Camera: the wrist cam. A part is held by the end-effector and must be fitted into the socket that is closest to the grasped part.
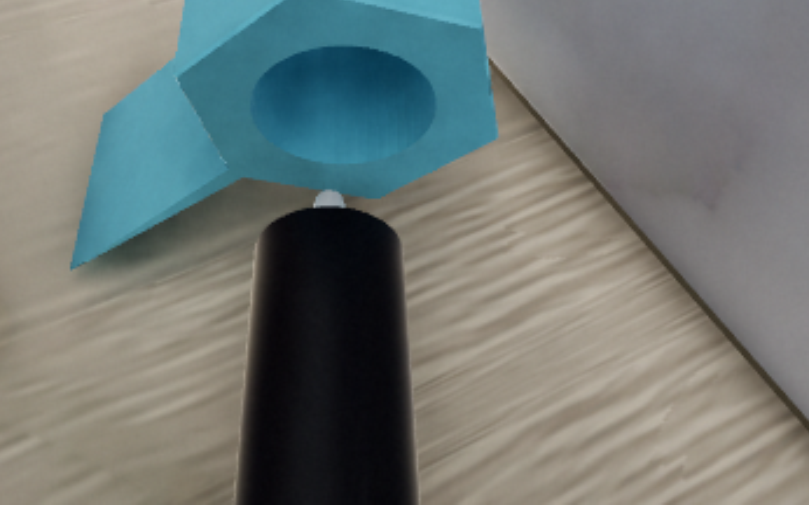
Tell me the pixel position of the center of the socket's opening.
(343, 109)
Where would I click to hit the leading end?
(329, 198)
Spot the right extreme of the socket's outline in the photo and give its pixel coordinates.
(436, 110)
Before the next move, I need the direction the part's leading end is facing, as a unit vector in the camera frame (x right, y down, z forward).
[0.00, -0.70, 0.72]
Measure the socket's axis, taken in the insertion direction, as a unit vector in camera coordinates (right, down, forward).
[0.00, -0.79, 0.61]
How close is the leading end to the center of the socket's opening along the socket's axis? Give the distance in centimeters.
0.32 cm
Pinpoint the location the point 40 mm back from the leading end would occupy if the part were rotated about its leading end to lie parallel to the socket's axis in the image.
(327, 434)
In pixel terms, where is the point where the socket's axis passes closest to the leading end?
(343, 126)
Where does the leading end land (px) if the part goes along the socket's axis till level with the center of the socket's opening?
(329, 183)
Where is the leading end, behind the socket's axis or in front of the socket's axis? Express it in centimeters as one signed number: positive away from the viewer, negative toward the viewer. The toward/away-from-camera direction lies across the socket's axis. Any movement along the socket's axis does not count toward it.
2.00
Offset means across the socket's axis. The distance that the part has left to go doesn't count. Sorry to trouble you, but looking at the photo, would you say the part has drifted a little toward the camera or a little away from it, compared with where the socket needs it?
away
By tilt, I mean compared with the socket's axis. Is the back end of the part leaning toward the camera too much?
Yes
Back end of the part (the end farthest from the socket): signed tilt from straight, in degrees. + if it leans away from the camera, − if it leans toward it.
-8°
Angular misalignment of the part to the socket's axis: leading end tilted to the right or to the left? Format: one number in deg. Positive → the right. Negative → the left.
0
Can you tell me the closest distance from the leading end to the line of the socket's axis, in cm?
2.01 cm
